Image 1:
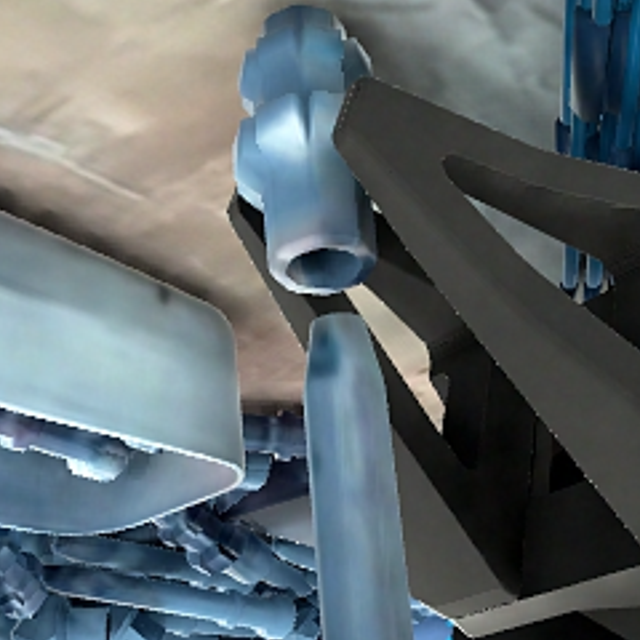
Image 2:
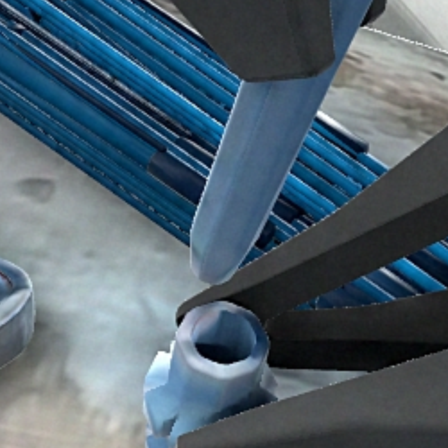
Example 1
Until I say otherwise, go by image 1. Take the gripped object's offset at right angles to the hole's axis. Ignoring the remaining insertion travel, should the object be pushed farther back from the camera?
Yes.

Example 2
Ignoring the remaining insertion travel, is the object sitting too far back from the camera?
No.

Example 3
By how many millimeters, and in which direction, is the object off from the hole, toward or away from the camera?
5.9 mm toward the camera

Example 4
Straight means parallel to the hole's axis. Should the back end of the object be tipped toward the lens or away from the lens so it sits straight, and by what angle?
Toward the lens, 8.3°

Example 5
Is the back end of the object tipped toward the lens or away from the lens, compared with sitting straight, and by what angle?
Away from the lens, 8.3°

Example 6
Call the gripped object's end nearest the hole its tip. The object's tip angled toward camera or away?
toward

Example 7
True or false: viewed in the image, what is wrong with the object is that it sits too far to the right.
True

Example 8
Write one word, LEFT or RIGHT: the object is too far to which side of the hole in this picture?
RIGHT

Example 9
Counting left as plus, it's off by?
-1.0 mm
